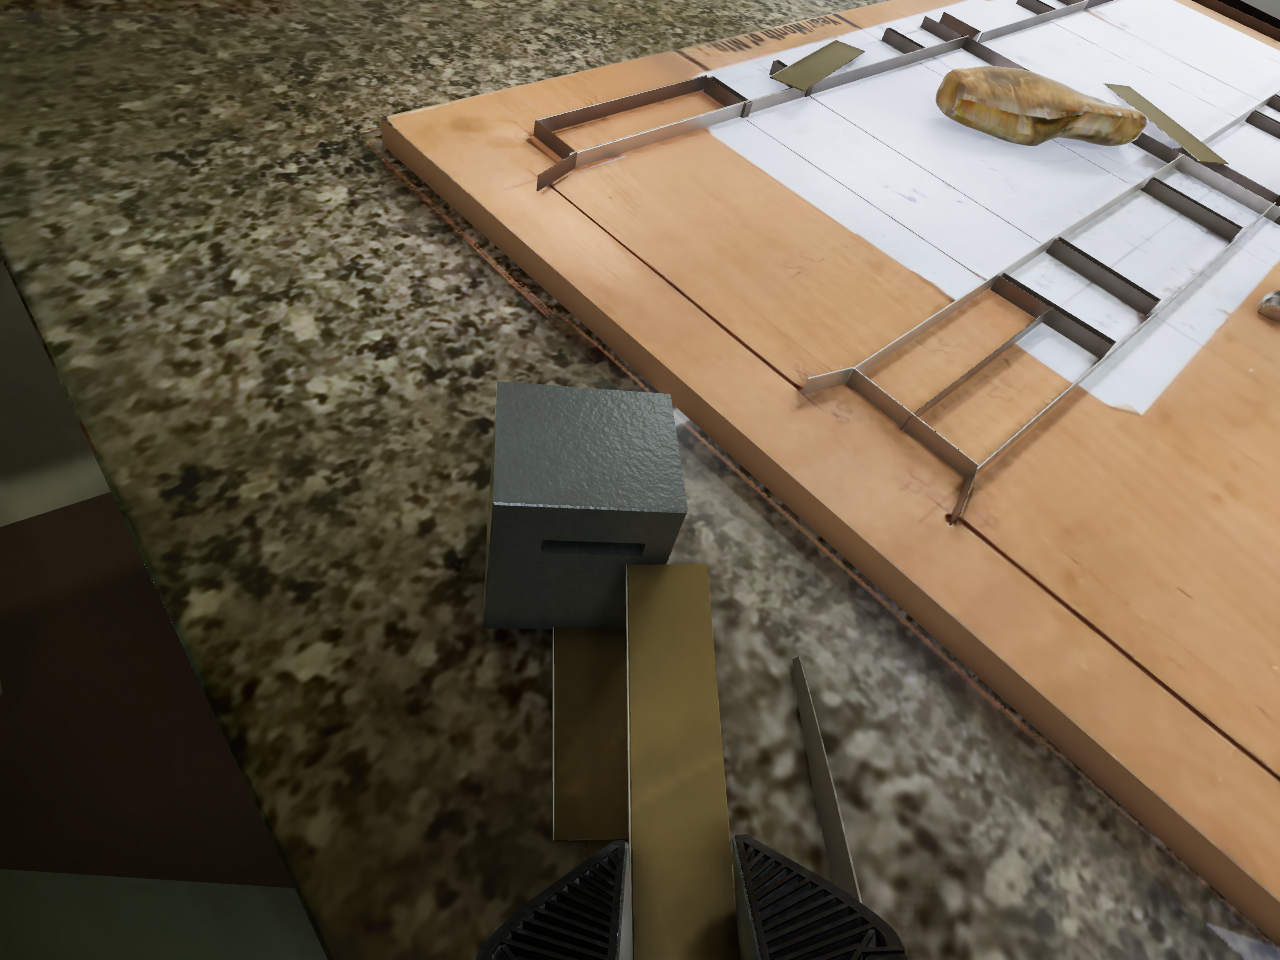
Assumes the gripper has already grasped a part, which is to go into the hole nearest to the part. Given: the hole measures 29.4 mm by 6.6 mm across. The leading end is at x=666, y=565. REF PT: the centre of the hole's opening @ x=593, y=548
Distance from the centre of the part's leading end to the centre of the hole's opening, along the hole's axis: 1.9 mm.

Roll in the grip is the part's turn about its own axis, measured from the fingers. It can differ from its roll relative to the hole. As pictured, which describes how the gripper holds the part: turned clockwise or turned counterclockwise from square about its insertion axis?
It's held turned clockwise from square.
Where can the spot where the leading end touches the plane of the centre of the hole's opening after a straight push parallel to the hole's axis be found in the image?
x=665, y=559
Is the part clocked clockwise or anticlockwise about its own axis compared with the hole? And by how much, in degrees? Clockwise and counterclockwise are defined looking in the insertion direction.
11° anticlockwise
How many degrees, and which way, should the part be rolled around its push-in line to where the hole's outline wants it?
11° clockwise.
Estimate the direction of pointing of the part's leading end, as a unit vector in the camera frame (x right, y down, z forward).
[-0.02, -0.79, 0.61]
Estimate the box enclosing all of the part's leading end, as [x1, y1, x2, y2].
[626, 563, 706, 566]
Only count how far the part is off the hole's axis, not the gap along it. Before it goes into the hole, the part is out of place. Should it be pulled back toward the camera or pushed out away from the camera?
Pulled back
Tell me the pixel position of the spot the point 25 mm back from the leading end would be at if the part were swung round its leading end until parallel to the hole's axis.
x=675, y=643
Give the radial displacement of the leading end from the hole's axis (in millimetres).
22.6
